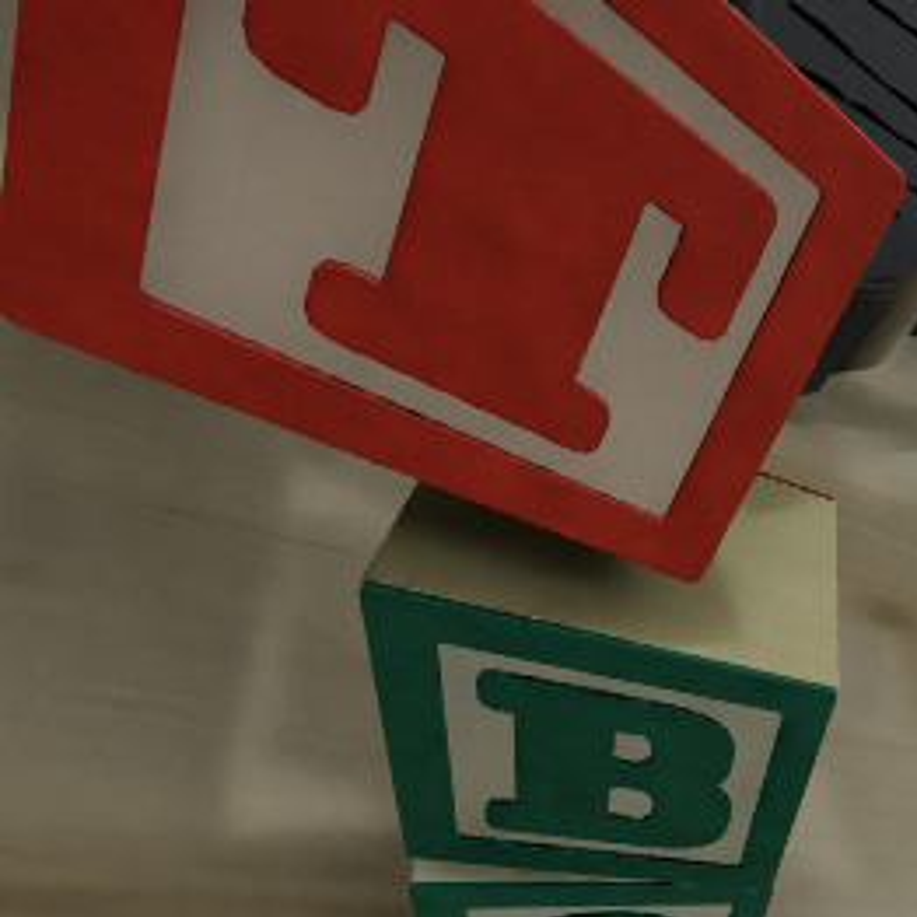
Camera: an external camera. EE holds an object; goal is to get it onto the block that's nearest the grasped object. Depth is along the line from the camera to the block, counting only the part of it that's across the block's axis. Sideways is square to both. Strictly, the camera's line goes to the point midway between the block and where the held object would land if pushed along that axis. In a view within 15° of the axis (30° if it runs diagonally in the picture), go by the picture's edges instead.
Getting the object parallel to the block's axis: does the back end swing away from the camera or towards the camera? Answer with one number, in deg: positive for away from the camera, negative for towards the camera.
-9
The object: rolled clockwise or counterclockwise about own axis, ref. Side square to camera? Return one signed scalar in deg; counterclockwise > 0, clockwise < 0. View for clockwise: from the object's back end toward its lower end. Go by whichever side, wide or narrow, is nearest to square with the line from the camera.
6
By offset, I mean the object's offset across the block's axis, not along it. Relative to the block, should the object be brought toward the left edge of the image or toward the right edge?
It should be brought toward the right edge.
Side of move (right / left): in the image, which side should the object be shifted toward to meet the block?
Right
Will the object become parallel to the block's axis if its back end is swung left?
yes
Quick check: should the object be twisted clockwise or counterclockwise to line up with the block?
clockwise
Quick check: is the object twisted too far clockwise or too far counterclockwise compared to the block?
counterclockwise
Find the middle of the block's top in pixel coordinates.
(656, 529)
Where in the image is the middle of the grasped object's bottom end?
(429, 378)
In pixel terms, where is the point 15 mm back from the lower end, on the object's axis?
(503, 151)
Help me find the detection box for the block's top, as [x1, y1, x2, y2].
[350, 370, 841, 695]
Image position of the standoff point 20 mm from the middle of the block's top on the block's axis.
(686, 270)
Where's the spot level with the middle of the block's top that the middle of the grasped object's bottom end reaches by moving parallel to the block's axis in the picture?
(437, 475)
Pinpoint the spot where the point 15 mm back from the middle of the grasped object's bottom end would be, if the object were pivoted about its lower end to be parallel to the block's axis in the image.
(405, 109)
